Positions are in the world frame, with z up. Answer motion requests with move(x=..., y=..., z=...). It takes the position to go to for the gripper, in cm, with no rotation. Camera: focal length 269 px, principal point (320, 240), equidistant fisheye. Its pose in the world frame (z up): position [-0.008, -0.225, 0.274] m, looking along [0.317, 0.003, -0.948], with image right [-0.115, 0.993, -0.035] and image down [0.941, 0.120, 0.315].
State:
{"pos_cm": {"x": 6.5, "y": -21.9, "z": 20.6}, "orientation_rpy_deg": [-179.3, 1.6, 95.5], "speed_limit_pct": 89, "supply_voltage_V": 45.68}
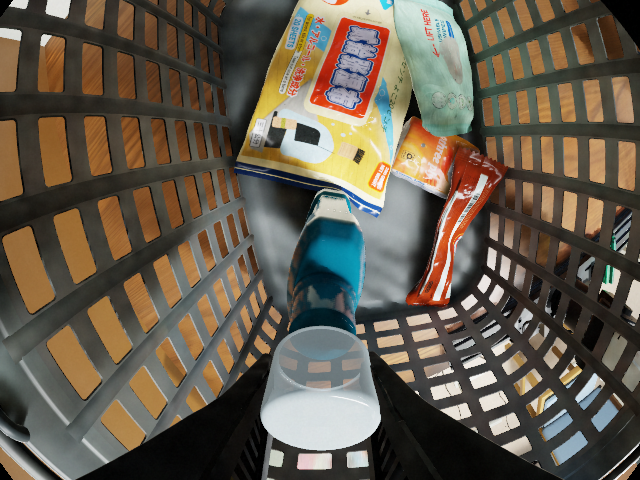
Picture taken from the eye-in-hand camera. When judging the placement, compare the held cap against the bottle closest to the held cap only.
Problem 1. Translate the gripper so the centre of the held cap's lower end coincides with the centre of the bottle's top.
move(x=6.3, y=-21.9, z=19.4)
